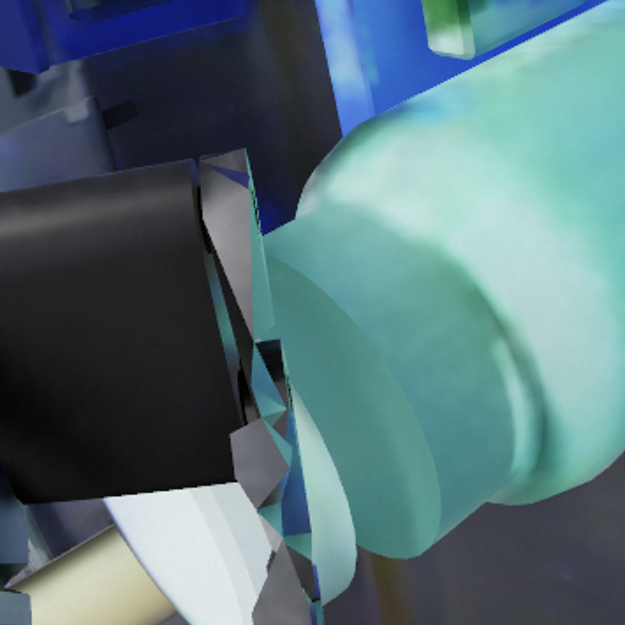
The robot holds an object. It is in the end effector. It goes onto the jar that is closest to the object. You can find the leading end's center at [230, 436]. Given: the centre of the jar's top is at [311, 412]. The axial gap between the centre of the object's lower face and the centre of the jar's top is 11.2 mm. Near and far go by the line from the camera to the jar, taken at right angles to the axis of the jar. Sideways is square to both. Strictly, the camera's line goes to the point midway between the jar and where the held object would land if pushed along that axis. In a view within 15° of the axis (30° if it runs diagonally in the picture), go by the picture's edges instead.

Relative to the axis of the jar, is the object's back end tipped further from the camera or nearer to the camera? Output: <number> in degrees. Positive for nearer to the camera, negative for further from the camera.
1.3

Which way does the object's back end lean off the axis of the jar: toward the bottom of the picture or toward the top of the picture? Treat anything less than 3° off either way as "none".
none

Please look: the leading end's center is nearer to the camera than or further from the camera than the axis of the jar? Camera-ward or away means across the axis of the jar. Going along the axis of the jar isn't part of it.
Further

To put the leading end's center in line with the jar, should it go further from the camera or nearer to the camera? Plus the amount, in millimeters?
Nearer, 9.6 mm
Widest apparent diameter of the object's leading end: 380 px
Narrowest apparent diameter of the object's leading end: 132 px
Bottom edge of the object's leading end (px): [329, 597]
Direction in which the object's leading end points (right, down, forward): [0.82, -0.34, 0.46]
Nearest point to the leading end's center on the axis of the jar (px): [258, 446]
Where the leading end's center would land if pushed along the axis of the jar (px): [281, 405]
